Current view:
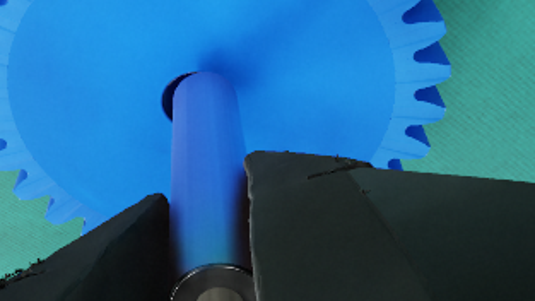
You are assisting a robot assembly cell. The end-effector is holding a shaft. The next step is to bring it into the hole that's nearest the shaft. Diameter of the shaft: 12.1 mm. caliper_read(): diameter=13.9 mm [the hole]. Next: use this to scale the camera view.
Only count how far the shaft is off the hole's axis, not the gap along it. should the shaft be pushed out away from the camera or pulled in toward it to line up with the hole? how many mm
pushed out away from the camera, 5.1 mm
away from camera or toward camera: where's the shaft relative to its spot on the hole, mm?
toward camera, 5.1 mm
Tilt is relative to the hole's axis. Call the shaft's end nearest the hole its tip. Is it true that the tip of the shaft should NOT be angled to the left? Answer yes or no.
yes
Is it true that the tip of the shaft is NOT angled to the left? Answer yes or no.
no
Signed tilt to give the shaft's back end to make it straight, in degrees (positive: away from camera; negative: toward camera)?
+11°
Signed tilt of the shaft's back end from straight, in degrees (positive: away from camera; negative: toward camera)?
-11°
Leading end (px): [205, 100]
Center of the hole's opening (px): [198, 102]
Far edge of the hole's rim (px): [198, 130]
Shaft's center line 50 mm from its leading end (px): [218, 288]
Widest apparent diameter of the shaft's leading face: 64 px
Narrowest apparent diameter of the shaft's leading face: 58 px
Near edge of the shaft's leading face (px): [205, 70]
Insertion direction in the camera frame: [0.05, -0.50, 0.87]
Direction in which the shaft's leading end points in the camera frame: [0.01, -0.32, 0.95]
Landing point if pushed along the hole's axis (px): [205, 82]
